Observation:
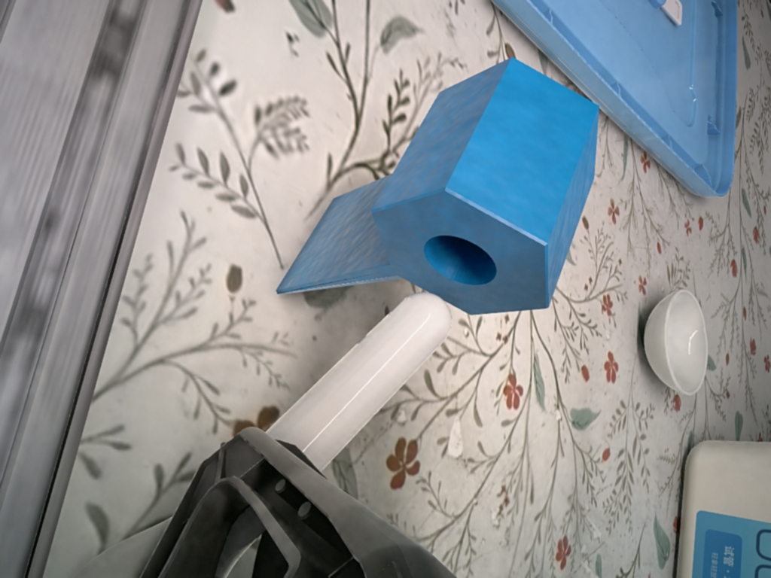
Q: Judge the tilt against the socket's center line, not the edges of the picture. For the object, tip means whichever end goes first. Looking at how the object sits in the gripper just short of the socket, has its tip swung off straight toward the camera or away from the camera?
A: Its tip has swung 12° toward the camera.
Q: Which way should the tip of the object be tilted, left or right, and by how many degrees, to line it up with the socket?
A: Left, 19 degrees
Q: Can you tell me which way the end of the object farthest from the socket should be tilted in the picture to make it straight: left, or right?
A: Right
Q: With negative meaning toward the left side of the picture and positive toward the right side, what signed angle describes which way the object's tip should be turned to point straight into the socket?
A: -19°
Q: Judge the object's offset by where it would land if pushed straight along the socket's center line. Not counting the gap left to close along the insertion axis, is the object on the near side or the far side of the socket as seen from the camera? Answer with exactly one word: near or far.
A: far
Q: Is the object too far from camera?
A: Yes
